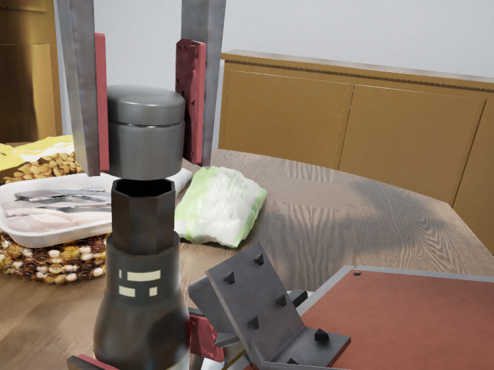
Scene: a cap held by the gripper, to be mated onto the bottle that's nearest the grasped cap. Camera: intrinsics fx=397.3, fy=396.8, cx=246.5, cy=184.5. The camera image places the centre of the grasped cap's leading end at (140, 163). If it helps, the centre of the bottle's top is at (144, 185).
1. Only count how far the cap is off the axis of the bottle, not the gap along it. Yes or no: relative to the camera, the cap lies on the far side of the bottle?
No
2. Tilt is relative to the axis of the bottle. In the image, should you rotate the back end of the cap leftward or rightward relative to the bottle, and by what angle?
Leftward, 1.7°
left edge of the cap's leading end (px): (96, 161)
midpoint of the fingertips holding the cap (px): (144, 160)
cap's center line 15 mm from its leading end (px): (141, 125)
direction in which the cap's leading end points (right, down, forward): [-0.14, 0.91, 0.39]
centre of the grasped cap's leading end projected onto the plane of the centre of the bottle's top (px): (140, 188)
